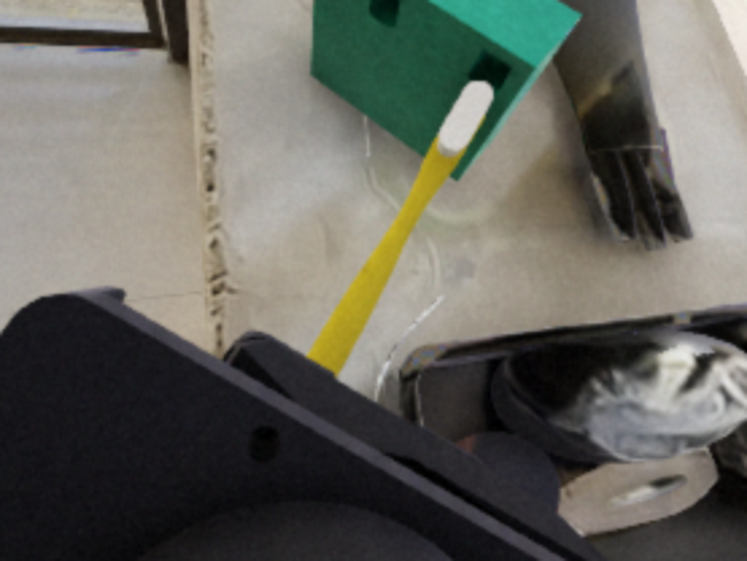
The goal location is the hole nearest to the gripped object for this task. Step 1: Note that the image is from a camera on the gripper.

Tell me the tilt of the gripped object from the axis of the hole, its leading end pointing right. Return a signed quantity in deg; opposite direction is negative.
-12
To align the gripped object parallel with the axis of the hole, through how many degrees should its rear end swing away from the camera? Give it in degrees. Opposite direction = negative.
-12
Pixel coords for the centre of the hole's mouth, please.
[488, 74]
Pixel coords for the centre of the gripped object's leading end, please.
[480, 91]
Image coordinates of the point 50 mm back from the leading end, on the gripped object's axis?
[417, 200]
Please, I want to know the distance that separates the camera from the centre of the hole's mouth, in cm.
17.9 cm
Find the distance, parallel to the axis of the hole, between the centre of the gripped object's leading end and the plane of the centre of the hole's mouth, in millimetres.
7.6 mm
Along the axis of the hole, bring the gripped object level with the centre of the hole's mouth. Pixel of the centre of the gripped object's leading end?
[491, 80]
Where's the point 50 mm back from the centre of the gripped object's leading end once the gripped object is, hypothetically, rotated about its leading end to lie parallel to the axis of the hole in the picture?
[403, 173]
